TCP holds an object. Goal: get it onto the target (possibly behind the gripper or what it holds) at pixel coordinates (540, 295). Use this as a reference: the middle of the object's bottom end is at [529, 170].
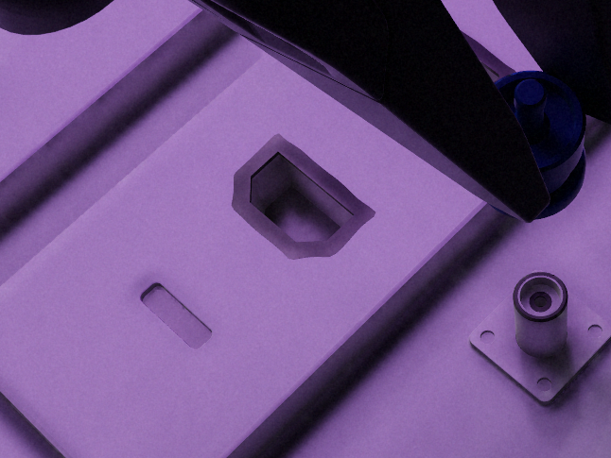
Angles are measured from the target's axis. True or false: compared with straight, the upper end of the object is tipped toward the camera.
True
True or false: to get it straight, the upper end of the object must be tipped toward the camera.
False
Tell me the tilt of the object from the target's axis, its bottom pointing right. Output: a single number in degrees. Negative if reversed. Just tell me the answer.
-1
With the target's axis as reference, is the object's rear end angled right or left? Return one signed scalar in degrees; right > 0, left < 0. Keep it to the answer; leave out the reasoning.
1
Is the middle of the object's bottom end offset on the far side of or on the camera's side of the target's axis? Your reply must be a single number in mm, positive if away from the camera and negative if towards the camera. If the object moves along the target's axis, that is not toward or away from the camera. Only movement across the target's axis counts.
4
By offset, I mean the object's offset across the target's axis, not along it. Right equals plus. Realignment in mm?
1 mm
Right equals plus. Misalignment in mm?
-1 mm
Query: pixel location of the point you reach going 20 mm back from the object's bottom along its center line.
[529, 101]
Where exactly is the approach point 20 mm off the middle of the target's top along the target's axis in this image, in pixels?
[538, 234]
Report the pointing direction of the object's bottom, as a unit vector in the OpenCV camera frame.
[0.04, 0.28, 0.96]
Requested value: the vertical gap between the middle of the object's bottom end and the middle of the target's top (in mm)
31 mm
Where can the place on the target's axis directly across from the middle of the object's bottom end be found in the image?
[537, 197]
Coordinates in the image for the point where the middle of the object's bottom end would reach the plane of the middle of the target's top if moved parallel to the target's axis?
[533, 271]
